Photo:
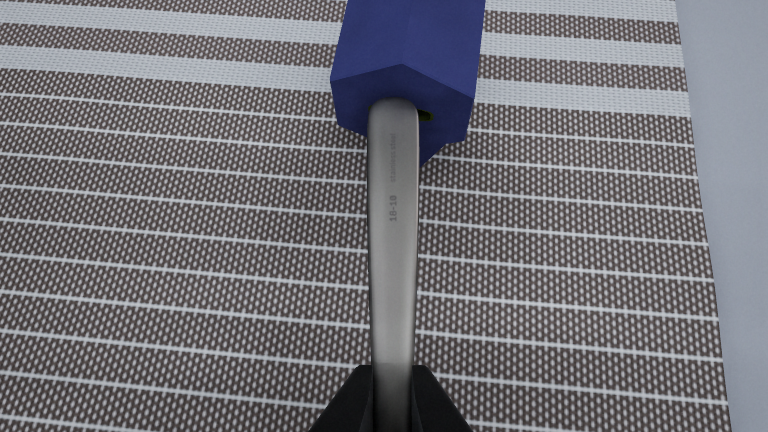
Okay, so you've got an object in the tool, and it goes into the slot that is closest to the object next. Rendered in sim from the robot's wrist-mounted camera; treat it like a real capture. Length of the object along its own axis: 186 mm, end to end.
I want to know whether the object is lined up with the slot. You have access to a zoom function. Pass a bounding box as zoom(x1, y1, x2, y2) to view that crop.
zoom(250, 0, 510, 260)
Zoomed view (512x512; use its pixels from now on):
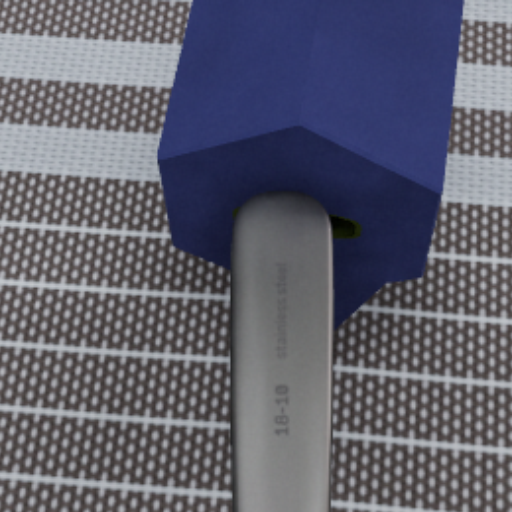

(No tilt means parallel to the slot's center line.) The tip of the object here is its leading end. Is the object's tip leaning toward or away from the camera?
It's leaning away from the camera.

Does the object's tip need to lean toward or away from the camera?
It needs to lean toward the camera.

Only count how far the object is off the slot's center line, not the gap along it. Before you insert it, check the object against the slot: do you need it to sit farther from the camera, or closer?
Farther

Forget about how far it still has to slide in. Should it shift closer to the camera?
No

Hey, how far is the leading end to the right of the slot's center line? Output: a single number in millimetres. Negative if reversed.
-2.7

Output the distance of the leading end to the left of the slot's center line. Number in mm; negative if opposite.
2.7

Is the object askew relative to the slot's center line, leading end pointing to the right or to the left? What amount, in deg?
8 degrees left

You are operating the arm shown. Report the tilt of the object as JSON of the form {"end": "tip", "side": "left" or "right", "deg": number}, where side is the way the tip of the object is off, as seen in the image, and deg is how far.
{"end": "tip", "side": "left", "deg": 8}
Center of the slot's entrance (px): [296, 222]
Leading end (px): [282, 192]
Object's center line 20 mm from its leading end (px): [281, 320]
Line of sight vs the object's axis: 52 degrees

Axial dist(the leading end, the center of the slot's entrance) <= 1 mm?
Yes
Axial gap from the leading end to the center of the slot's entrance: 0.2 mm
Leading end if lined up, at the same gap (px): [296, 223]
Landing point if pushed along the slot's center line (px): [282, 191]
